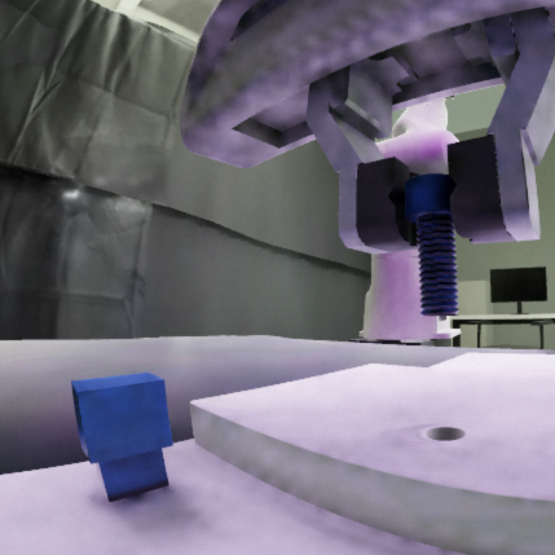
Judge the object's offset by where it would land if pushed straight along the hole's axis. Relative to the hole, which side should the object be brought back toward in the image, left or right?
Right
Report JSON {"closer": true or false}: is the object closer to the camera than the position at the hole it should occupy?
{"closer": true}
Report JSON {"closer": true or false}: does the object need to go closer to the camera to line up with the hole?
{"closer": false}
